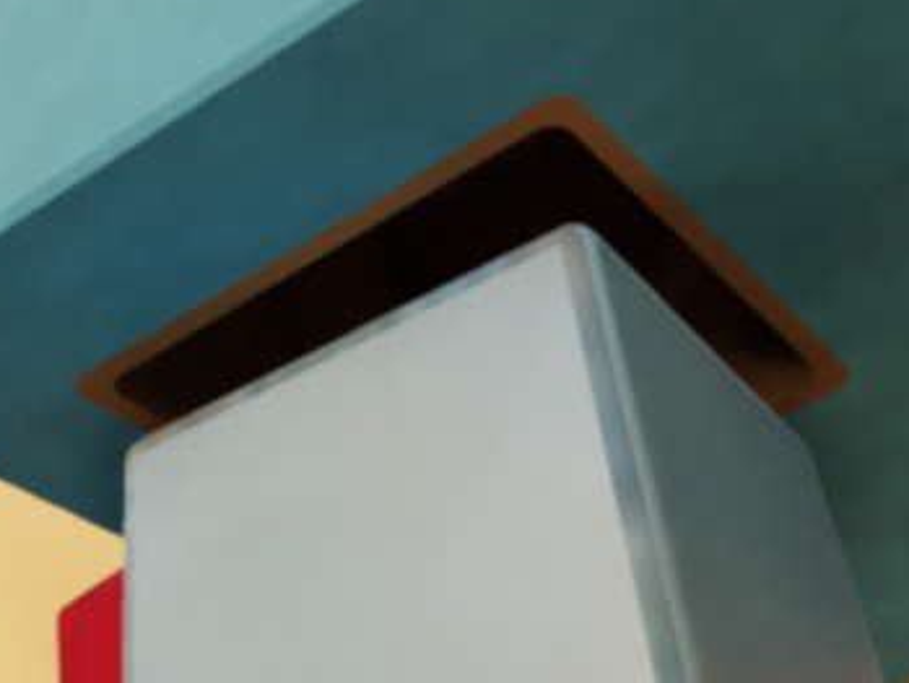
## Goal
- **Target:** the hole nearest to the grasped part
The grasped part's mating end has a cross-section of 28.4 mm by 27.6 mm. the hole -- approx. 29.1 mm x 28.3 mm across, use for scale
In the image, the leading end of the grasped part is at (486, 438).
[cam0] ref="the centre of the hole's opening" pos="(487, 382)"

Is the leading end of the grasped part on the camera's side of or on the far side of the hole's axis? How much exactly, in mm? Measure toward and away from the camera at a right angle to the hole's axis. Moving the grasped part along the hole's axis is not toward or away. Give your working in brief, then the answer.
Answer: Leading end at (486, 438), hole at (487, 382)
Gap along the axis ≈ 2.2 mm
Pushed straight in, it lands at (481, 405)
Its miss has a component of 22.1 px away from the camera
Scale that way ≈ 10.4 px/mm
Offset = 22.1 / 10.4 = 2.1 mm
=> Far side, 2.1 mm

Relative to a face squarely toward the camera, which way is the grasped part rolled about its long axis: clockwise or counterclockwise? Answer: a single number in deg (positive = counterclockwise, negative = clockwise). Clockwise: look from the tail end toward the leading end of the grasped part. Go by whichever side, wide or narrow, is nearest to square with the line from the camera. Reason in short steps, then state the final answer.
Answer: Across its leading end, its midline runs from (284, 533) to (708, 334)
Square to the camera, that would run from (235, 481) to (732, 396)
So it's rolled about 27° counterclockwise
=> 27

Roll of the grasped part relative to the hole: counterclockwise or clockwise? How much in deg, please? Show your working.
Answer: Across its leading end, its midline runs from (284, 533) to (708, 334)
Matched to the hole, that would run from (291, 537) to (702, 329)
So it's rolled about 3° clockwise
=> Clockwise, 3°

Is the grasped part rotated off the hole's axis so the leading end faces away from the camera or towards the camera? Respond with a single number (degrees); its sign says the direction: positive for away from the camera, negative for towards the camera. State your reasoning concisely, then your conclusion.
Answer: Leading end at (486, 438)
10 mm back along its center line: (513, 605)
If it were straight, that would be at (513, 603)
The difference has a component of 1.9 px away from the camera
At about 9.38 px/mm, that's 1.9 / 9.38 = 0.2 mm
Its tail end leans asin(0.2 / 10) = 1° that way, so its leading end points towards the camera
=> -1
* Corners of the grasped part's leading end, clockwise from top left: (114, 436), (576, 200), (811, 440), (420, 611)
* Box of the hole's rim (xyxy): [102, 117, 827, 572]
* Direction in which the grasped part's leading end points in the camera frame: [-0.16, -0.74, 0.65]
